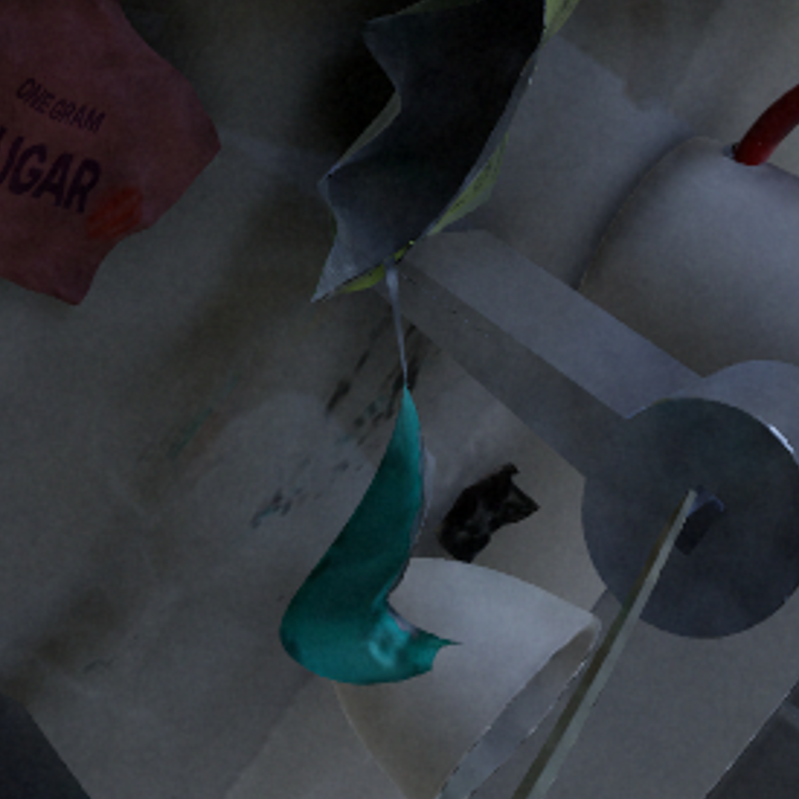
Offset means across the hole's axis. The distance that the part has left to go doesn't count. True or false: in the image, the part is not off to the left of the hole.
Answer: False
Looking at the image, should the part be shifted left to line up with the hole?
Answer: No
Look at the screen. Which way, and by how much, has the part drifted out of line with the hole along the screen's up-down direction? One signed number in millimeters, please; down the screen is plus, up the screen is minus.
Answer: -2.8 mm
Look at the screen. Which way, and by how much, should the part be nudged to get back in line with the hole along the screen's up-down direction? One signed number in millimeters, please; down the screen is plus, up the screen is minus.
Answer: +2.8 mm
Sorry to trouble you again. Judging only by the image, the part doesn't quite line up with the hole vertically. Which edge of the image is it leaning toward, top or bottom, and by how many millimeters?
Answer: Top, 2.8 mm
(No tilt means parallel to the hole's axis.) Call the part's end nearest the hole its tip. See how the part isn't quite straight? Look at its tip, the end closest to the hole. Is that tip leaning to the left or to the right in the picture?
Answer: Left
